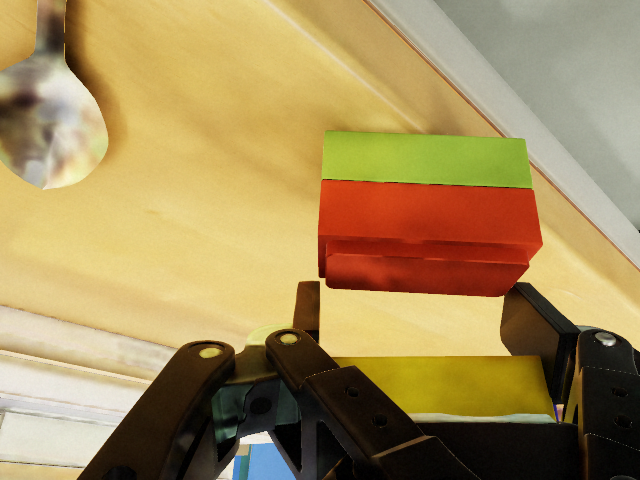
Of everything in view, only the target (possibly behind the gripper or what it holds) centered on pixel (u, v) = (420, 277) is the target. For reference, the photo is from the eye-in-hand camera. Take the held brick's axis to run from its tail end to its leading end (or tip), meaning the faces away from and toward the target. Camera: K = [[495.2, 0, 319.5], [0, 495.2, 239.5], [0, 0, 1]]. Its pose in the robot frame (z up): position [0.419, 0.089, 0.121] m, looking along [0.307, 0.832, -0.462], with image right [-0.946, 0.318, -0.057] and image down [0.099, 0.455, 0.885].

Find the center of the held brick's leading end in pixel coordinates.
(417, 369)
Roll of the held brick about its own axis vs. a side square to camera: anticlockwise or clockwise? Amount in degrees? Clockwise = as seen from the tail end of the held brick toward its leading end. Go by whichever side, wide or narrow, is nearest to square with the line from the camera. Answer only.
clockwise, 12°
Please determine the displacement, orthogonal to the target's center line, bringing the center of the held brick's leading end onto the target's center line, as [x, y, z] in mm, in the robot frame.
[-3.6, -12.0, 0.0]
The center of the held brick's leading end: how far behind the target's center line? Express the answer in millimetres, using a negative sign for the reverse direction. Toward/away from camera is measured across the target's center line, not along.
+12
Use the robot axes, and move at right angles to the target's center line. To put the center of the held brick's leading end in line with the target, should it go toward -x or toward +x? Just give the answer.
-x
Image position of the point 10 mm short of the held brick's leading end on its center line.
(421, 403)
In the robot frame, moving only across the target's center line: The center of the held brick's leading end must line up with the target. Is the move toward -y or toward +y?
-y
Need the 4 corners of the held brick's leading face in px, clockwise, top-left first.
(313, 356), (542, 355), (503, 380), (312, 382)
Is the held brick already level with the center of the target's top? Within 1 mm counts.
no
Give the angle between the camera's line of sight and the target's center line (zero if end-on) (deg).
67°
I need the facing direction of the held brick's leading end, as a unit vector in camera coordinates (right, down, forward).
[-0.01, -0.88, 0.48]
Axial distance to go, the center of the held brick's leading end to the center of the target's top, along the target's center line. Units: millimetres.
25 mm
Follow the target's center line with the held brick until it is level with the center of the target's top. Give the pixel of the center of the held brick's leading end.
(415, 292)
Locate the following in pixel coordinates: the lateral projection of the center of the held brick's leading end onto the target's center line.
(424, 359)
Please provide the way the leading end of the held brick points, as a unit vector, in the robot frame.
[0.07, -0.01, -1.00]
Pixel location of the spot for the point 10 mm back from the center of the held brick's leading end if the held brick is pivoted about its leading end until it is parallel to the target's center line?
(418, 403)
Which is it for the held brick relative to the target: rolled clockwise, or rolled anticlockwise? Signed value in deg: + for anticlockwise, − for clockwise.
-1
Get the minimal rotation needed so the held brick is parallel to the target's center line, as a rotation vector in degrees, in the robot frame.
[0, 4, 0]
